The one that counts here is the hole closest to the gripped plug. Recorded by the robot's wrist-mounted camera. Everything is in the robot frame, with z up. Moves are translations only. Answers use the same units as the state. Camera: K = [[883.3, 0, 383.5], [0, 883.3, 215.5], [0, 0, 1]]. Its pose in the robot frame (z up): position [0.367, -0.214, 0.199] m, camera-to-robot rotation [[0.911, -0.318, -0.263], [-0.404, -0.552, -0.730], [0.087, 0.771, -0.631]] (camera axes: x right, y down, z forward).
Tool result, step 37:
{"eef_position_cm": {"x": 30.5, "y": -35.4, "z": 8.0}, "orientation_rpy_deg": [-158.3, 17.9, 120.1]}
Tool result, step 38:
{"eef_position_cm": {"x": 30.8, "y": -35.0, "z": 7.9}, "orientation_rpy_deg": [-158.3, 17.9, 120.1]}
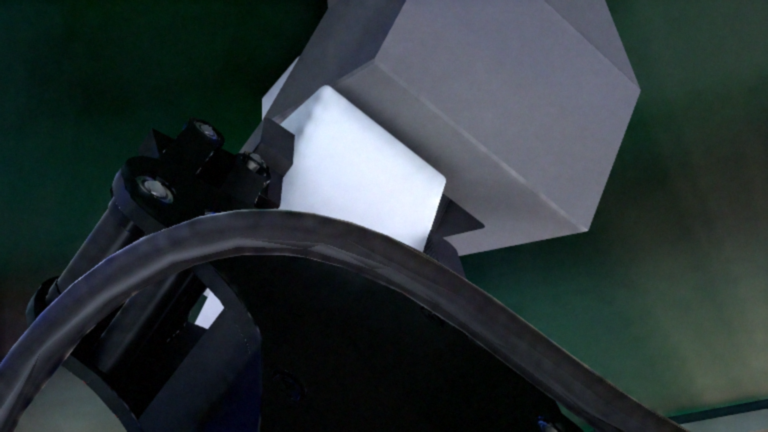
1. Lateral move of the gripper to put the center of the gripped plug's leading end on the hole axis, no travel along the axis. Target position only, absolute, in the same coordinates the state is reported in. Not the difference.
{"x": 30.7, "y": -37.3, "z": 7.8}

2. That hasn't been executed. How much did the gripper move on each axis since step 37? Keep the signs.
{"x": 0.3, "y": 0.4, "z": -0.1}
